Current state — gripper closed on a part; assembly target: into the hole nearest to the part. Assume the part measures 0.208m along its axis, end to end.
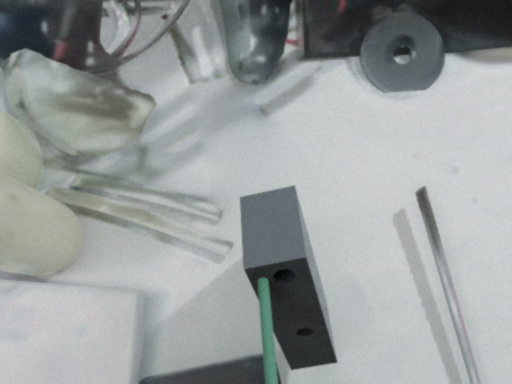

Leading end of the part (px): (263, 280)
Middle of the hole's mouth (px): (284, 276)
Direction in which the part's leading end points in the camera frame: [-0.06, -0.73, 0.68]
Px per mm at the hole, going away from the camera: 1.4
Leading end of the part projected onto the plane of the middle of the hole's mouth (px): (263, 279)
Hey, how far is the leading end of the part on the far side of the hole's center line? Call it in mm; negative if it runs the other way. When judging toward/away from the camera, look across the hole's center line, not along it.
0.7
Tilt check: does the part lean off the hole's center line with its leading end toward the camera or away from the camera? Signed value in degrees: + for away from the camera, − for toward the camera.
-1
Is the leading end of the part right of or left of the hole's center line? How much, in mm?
8.9 mm left
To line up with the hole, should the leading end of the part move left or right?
Right
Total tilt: 1°
